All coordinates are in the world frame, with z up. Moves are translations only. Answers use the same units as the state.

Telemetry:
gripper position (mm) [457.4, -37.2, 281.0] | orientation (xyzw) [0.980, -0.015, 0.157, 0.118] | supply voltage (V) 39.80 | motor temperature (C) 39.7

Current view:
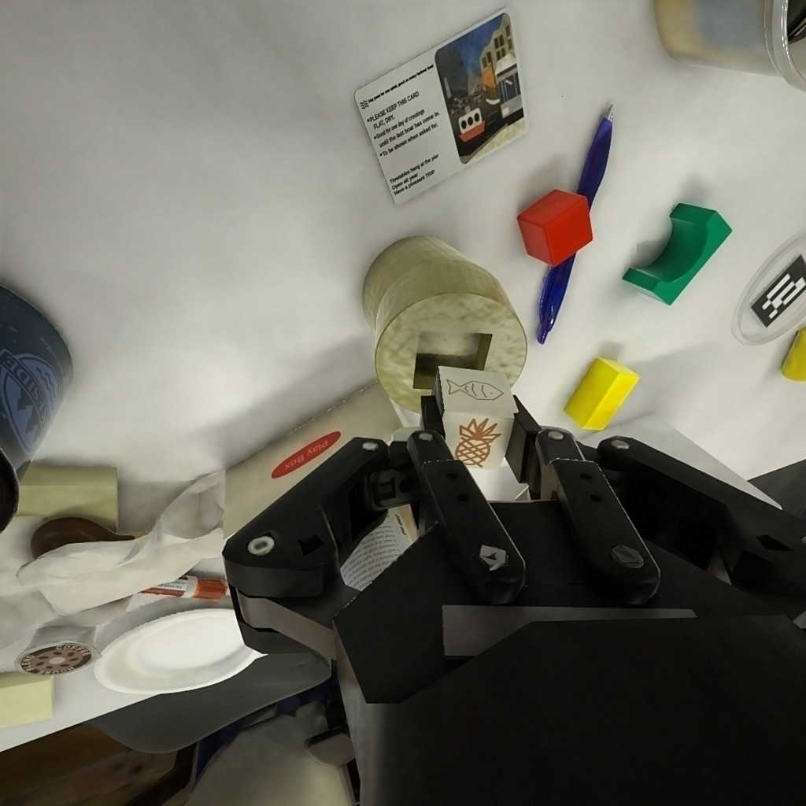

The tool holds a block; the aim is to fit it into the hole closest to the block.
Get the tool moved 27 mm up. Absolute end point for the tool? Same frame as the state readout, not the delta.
[457.4, -37.2, 308.0]
